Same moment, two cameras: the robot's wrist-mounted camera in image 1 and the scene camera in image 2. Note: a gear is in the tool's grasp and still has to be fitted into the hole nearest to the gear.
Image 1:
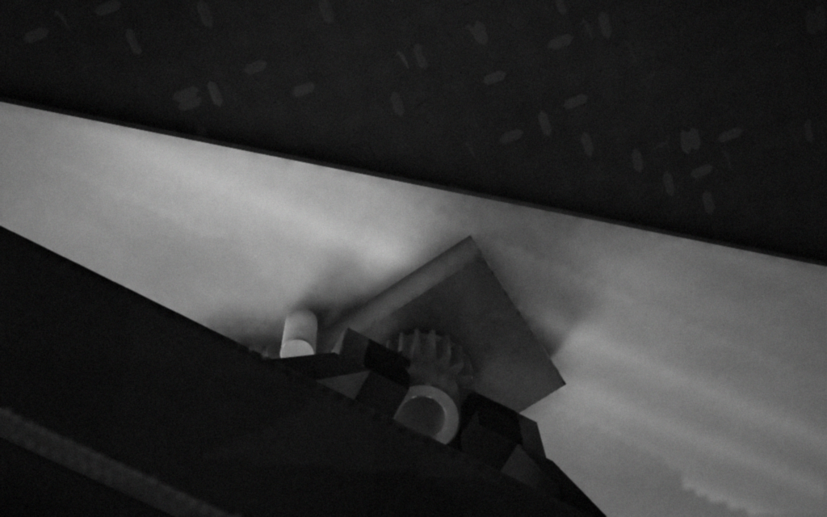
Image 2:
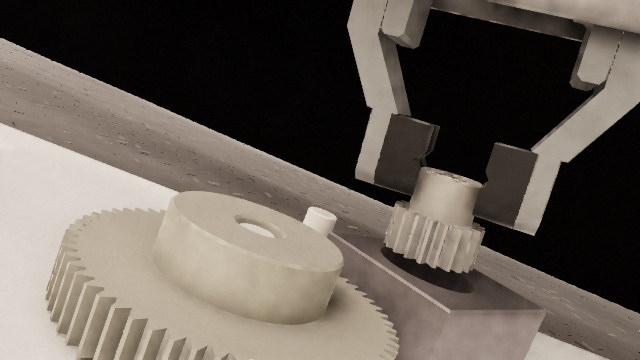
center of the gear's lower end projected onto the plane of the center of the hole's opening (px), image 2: (423,264)
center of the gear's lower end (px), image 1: (422,376)
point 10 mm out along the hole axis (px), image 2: (442,231)
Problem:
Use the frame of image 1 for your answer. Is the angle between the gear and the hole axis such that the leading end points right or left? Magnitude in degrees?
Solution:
right, 5 degrees
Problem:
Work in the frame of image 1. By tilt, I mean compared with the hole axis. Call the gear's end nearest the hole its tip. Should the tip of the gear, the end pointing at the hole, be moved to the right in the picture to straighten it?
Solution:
No
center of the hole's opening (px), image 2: (426,268)
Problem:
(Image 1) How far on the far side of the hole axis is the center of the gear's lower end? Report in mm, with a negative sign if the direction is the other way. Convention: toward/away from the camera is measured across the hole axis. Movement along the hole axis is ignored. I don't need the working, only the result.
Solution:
-2.8
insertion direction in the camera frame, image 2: [-0.36, 0.92, 0.15]
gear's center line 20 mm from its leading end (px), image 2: (451,177)
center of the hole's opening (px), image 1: (420,383)
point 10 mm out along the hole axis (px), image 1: (425,403)
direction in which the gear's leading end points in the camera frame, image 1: [0.01, -0.28, 0.96]
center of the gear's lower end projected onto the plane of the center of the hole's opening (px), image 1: (420,371)
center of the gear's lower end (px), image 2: (427,254)
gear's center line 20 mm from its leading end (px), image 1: (421,417)
